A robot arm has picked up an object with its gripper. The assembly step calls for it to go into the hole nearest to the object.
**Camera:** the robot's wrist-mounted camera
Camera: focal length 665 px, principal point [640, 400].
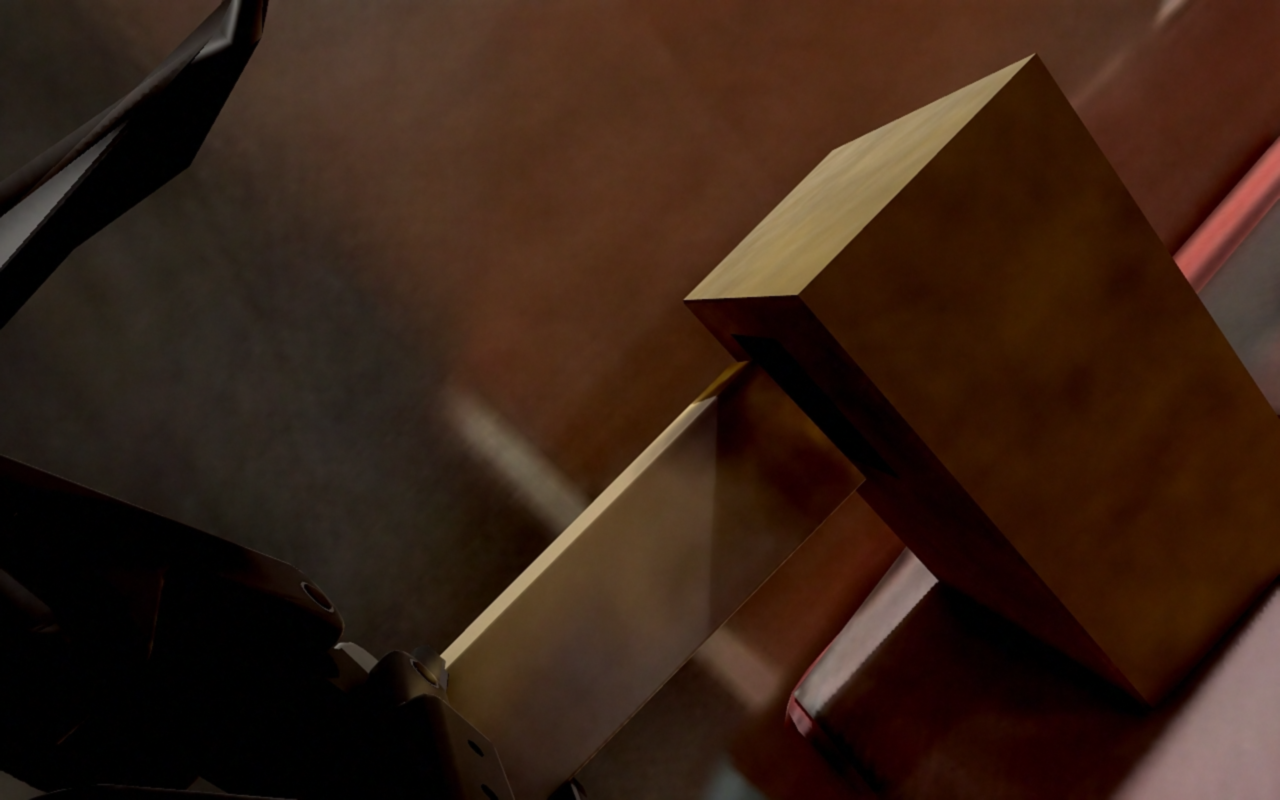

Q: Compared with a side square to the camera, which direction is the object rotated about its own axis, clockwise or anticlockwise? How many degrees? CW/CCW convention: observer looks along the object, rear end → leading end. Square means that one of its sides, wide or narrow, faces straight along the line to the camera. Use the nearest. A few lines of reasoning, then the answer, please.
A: Across its leading end, its midline runs from [742, 360] to [849, 472]
Square to the camera, that would run from [739, 363] to [855, 472]
So it's rolled about 14° clockwise
So: clockwise, 14 degrees
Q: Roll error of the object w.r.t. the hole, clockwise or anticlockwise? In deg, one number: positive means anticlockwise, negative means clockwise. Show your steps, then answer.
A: Across its leading end, its midline runs from [742, 360] to [849, 472]
Matched to the hole, that would run from [746, 361] to [843, 469]
So it's rolled about 10° anticlockwise
So: 10
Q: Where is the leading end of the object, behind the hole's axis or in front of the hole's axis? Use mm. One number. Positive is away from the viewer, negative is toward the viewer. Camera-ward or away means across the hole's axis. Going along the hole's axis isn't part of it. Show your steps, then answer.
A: Leading end at [796, 416], hole at [811, 402]
Gap along the axis ≈ 3.4 mm
Pushed straight in, it lands at [807, 405]
Its miss has a component of 4.6 px away from the viewer
Scale that way ≈ 1.04 px/mm
Offset = 4.6 / 1.04 = 4.4 mm
So: 4.4
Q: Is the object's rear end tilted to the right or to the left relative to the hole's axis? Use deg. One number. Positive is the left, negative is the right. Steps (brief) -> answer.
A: Leading end at [796, 416]
50 mm back along its center line: [628, 584]
If it were straight, that would be at [630, 586]
The difference has a component of 3.3 px to the left
At about 4.86 px/mm, that's 3.3 / 4.86 = 0.7 mm
Its rear end leans asin(0.7 / 50) = 1° that way, so its leading end points to the right
So: 1
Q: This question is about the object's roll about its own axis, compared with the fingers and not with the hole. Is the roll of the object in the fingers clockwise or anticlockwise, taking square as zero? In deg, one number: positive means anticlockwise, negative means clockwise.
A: 0
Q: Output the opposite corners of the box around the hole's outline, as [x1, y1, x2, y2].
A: [729, 333, 901, 480]
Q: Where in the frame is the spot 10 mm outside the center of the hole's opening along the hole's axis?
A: [777, 437]
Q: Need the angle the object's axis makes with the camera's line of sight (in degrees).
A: 80 degrees
